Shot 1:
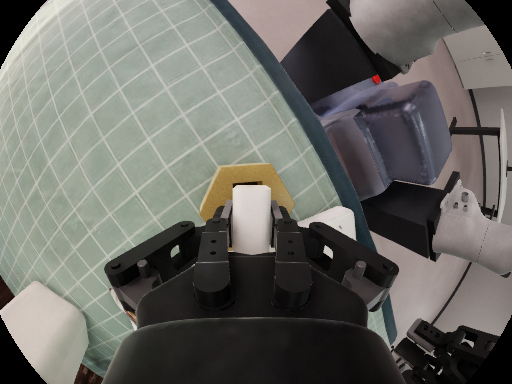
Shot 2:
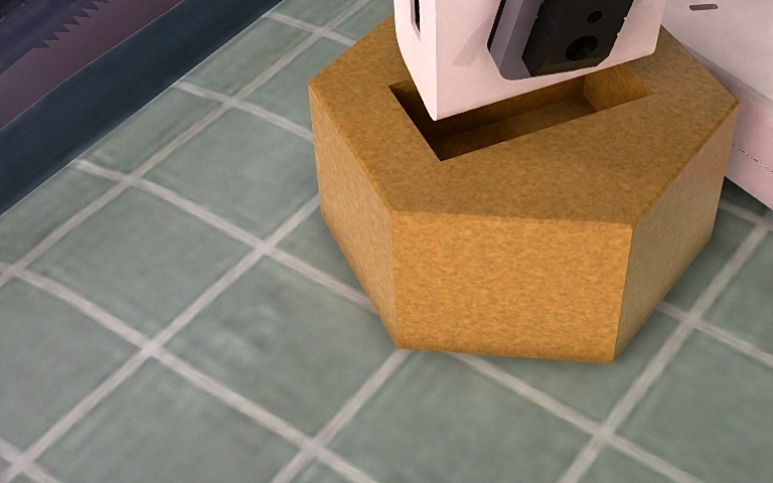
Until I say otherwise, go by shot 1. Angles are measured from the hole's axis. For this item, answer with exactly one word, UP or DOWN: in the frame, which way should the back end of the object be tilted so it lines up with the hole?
DOWN
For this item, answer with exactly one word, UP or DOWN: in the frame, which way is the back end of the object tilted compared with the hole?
UP
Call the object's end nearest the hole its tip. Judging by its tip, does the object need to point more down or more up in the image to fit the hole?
up
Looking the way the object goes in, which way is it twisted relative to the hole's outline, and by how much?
Clockwise, 4°
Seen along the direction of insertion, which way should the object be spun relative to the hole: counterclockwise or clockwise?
It should be spun counterclockwise.
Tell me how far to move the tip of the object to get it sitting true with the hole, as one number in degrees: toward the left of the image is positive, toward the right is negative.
12°
